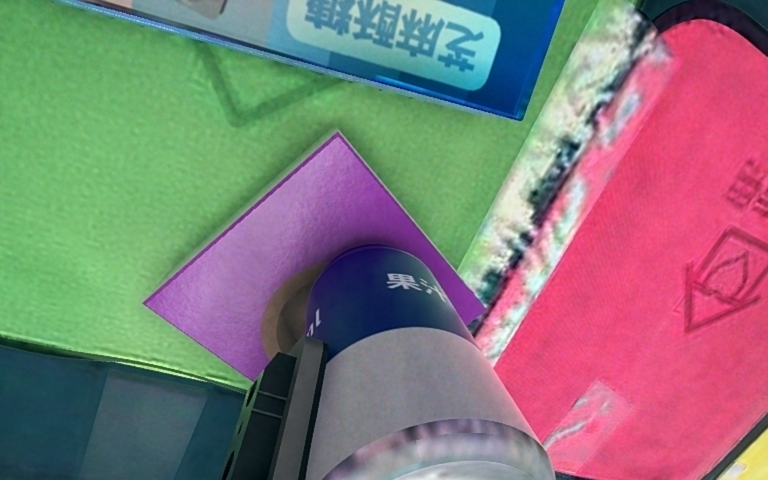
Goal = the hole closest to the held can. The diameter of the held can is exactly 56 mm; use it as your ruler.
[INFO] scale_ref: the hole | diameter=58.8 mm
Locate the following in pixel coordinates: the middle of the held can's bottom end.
[371, 294]
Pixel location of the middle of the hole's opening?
[341, 330]
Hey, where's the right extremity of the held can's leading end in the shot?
[424, 284]
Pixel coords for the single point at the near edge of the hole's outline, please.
[331, 275]
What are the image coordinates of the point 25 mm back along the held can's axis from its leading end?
[380, 327]
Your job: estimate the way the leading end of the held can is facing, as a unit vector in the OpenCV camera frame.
[-0.17, -0.36, 0.92]
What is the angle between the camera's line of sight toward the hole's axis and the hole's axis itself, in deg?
35.6
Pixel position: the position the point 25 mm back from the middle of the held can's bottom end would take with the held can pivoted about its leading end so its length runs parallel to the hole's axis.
[379, 327]
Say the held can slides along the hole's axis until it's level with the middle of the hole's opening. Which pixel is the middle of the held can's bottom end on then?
[370, 292]
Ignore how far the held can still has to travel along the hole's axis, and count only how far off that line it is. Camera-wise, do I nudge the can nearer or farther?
farther
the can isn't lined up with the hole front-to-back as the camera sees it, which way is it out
forward, toward the camera
